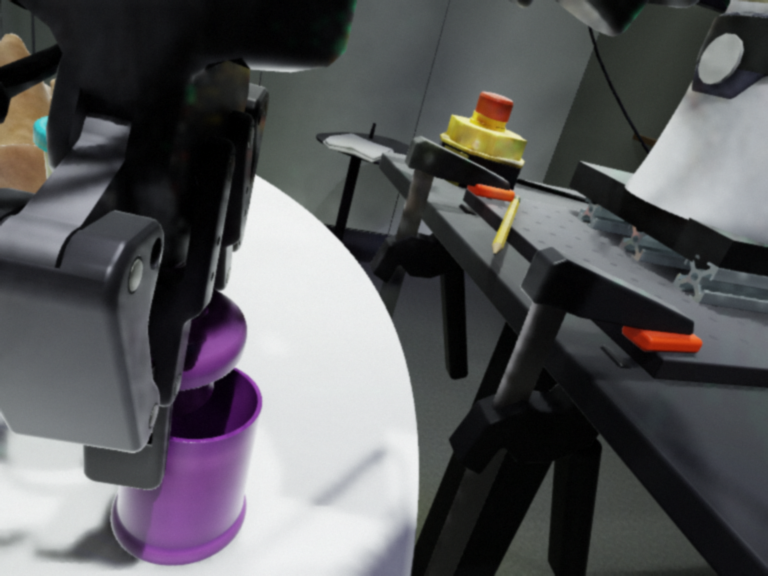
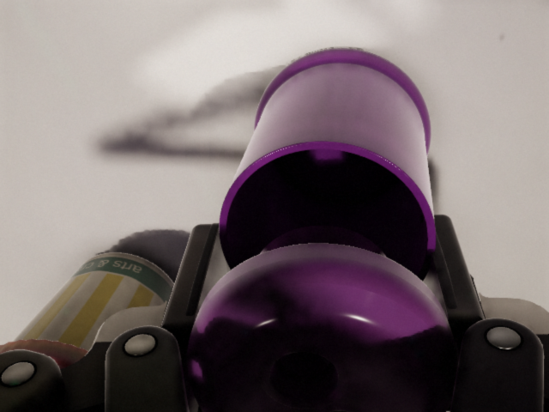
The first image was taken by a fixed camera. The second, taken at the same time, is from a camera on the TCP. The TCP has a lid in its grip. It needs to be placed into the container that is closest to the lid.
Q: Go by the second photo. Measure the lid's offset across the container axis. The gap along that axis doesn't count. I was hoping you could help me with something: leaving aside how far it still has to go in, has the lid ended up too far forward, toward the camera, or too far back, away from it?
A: back

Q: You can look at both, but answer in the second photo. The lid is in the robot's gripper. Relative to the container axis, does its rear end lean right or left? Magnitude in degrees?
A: right, 4 deg

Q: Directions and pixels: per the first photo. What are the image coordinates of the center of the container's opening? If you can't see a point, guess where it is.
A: (196, 396)

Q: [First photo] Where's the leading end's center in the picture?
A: (166, 385)

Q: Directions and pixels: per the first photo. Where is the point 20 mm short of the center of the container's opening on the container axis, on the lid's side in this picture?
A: (203, 345)

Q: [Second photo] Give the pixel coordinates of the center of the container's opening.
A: (324, 241)

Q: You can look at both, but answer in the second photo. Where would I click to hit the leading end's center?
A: (322, 285)

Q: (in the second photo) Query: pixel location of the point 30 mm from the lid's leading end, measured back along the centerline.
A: (319, 400)

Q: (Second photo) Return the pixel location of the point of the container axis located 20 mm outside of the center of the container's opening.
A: (314, 304)

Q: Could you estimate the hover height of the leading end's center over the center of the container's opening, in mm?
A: 1.4 mm

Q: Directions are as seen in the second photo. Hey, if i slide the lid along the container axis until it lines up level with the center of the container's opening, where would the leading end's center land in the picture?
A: (322, 281)

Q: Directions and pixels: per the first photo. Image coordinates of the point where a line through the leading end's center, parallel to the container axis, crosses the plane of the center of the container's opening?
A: (166, 389)

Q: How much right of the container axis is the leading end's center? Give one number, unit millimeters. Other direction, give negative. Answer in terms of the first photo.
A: -9.4

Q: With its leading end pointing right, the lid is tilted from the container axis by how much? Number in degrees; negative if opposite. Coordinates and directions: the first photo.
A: 2

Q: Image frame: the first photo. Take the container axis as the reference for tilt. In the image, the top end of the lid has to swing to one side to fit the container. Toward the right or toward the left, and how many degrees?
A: Toward the right, 2°
